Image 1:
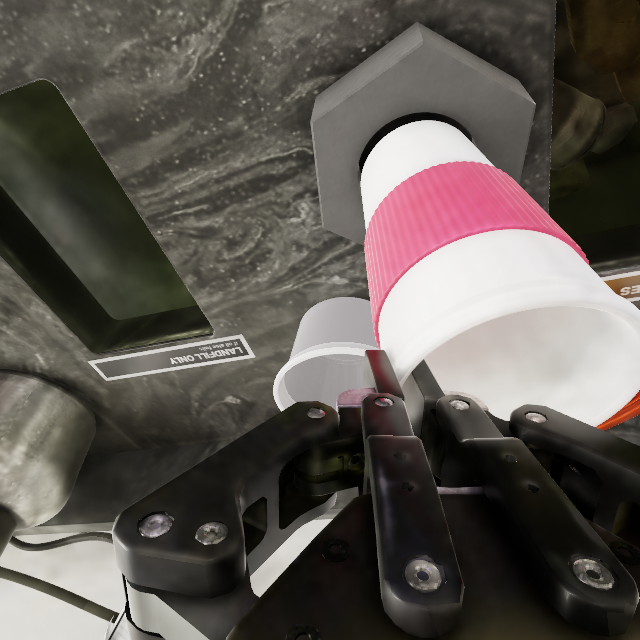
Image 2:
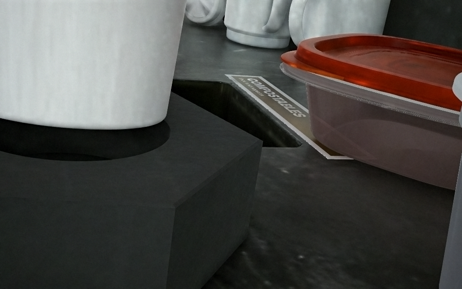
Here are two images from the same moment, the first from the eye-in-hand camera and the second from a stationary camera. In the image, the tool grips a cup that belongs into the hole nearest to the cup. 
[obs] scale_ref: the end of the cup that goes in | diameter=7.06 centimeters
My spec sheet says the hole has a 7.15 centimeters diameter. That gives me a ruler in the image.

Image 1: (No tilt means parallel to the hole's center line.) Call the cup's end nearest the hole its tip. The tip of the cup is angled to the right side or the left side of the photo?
It is angled to the left side.
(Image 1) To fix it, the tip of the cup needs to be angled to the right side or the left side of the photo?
It needs to be angled to the right side.
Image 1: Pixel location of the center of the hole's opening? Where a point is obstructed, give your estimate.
(417, 173)
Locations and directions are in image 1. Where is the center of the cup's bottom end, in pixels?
(417, 177)
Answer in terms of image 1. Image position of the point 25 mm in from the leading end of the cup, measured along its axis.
(426, 198)
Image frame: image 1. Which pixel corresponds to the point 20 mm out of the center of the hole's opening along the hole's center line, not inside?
(419, 190)
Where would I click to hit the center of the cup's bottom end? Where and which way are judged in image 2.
(68, 109)
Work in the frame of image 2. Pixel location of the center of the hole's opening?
(68, 121)
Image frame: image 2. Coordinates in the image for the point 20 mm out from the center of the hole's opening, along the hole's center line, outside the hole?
(71, 66)
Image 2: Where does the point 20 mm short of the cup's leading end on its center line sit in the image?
(73, 51)
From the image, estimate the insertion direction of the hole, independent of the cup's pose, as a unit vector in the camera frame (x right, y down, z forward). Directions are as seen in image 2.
[-0.14, 0.93, 0.34]
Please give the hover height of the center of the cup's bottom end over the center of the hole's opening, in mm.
4.6 mm
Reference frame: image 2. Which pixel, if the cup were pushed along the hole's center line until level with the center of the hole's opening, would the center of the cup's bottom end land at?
(68, 122)
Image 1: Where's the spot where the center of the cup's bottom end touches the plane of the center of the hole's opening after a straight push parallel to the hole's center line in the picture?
(416, 173)
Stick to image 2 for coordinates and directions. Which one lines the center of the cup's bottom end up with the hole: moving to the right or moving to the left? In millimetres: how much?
Right, 0.2 mm
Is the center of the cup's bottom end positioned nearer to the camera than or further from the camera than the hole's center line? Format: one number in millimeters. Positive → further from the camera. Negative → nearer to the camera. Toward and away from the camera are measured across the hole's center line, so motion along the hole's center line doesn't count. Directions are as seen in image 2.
-0.4
